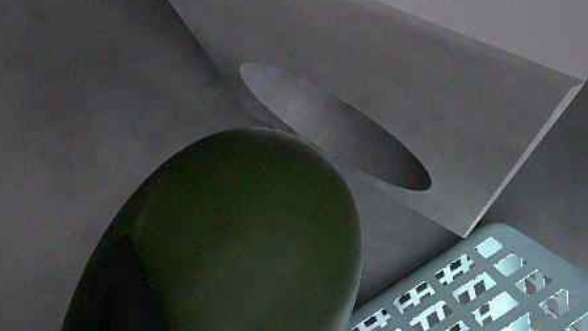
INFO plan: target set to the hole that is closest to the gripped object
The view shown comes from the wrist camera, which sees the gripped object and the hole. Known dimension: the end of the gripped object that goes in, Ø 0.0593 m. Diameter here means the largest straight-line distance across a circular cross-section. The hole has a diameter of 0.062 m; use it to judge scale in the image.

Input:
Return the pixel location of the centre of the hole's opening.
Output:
(328, 128)
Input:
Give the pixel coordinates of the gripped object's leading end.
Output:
(310, 145)
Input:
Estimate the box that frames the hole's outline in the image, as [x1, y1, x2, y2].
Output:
[240, 62, 431, 190]
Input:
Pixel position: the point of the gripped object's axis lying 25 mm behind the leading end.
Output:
(258, 223)
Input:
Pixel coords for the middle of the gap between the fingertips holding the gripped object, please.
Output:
(204, 274)
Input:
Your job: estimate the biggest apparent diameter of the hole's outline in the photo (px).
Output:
224
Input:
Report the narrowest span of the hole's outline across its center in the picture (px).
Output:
52
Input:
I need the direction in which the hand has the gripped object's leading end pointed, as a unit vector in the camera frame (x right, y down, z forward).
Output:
[0.56, -0.82, 0.09]
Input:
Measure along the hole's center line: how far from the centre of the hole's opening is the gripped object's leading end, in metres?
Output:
0.008 m
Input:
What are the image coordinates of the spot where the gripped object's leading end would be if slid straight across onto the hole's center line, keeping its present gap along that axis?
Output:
(312, 152)
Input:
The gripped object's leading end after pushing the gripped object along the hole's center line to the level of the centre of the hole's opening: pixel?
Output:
(326, 120)
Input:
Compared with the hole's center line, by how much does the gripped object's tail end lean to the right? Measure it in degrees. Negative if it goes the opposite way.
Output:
0
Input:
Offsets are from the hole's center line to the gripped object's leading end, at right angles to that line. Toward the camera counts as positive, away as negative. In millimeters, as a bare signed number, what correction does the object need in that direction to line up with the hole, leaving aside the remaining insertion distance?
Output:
-7
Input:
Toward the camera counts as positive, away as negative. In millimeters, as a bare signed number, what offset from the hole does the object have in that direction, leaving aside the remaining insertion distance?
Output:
7
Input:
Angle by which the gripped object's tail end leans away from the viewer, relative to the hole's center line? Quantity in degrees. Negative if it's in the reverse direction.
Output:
5
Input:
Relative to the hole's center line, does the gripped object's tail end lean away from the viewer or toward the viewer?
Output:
Away
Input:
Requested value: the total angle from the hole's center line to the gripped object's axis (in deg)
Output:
5
